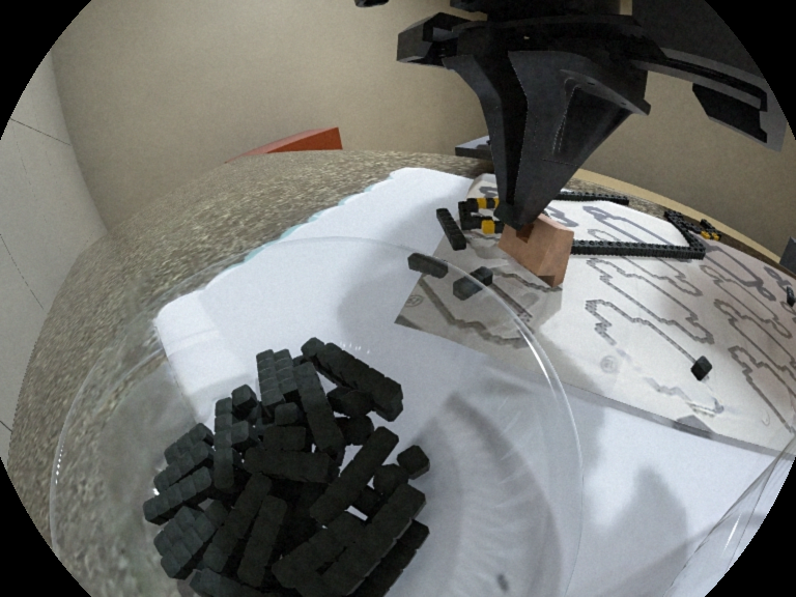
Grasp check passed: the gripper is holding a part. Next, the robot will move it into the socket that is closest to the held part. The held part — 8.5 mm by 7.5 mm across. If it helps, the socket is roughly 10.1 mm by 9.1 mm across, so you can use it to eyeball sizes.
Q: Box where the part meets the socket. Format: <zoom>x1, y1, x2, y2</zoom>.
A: <zoom>460, 150, 570, 260</zoom>
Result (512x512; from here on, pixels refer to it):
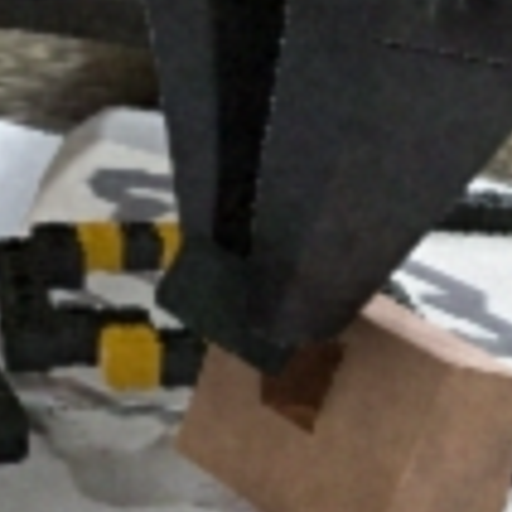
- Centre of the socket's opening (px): [297, 371]
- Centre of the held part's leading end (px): [275, 332]
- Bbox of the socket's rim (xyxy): [259, 315, 346, 432]
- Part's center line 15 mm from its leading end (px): [191, 278]
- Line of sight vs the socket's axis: 37°
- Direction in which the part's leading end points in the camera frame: [0.82, 0.16, 0.55]
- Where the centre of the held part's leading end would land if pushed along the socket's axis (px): [288, 334]
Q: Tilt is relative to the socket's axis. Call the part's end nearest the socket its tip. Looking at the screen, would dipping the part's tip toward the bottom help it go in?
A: No
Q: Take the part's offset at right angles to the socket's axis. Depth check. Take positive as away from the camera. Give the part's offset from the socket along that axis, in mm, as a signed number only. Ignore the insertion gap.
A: +1.7
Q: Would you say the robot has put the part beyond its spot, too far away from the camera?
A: Yes
